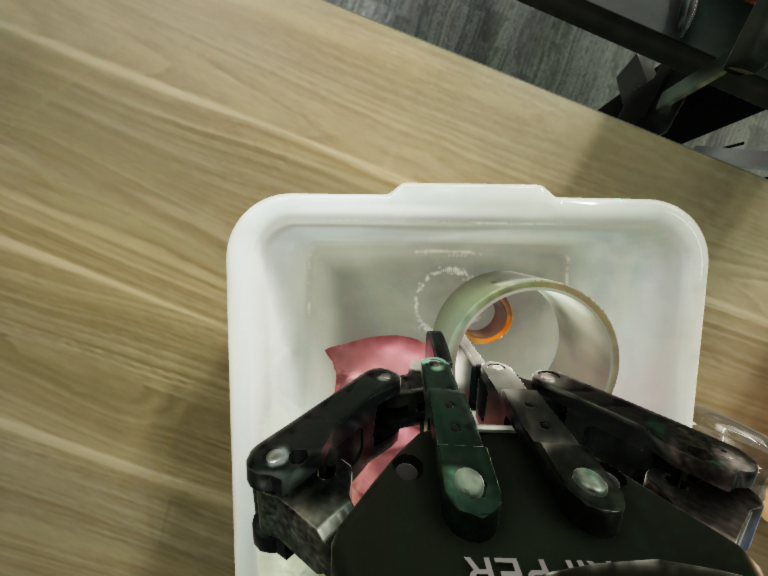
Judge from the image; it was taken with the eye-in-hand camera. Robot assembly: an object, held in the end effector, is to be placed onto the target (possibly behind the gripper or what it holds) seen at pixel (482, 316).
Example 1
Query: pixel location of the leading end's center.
(499, 339)

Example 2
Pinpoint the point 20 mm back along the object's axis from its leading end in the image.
(511, 350)

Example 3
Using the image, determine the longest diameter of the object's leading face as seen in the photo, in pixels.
138

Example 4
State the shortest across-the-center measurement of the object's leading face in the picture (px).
130

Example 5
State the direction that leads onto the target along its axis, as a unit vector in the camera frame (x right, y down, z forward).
[0.01, -0.09, 1.00]

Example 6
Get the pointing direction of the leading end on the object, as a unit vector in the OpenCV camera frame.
[0.01, -0.15, 0.99]

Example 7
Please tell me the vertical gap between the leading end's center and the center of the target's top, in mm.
48.6

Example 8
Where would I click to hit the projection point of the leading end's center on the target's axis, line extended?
(506, 330)

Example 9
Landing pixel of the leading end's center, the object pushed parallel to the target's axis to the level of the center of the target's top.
(476, 323)

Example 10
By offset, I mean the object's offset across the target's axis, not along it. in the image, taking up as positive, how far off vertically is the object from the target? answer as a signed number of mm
-5.8 mm

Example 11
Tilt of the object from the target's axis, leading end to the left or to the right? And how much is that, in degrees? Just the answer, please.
0 degrees

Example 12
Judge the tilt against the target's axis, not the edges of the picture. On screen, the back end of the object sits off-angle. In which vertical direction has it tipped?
Down

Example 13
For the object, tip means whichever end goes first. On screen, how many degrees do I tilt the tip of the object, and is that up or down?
3°, down
